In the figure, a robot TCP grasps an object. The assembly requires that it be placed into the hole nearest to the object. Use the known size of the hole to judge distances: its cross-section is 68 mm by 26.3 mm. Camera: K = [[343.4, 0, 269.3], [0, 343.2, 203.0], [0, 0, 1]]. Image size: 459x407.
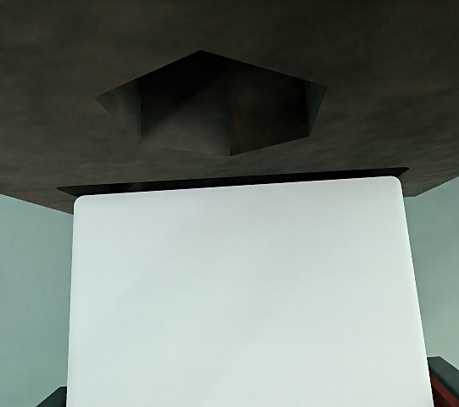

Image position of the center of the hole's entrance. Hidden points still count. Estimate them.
[239, 191]

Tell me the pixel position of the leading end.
[242, 196]

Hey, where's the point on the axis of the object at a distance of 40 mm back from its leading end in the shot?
[253, 380]

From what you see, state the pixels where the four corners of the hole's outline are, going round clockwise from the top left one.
[51, 187], [412, 166], [370, 195], [112, 210]

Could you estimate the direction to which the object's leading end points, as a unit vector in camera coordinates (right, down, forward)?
[-0.07, -0.98, 0.19]

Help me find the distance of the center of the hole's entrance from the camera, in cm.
7.8 cm

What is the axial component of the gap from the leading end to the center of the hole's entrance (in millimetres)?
0.5 mm

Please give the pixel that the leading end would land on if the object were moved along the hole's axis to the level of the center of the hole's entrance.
[242, 194]

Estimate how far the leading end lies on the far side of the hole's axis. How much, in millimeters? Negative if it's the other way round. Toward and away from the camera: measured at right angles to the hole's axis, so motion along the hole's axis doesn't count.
3.0

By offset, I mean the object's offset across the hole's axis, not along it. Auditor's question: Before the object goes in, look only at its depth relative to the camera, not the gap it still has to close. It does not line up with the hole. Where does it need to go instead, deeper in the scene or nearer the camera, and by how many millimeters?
Nearer the camera, 3.0 mm

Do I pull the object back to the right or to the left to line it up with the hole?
left

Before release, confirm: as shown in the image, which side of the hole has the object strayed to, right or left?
Right

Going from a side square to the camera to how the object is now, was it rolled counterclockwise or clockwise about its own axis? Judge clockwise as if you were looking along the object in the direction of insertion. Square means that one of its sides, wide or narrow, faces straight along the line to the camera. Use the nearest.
counterclockwise

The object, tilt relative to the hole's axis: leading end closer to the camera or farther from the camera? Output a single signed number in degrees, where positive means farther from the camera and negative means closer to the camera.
0

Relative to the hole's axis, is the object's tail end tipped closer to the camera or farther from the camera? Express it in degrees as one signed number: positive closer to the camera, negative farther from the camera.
0
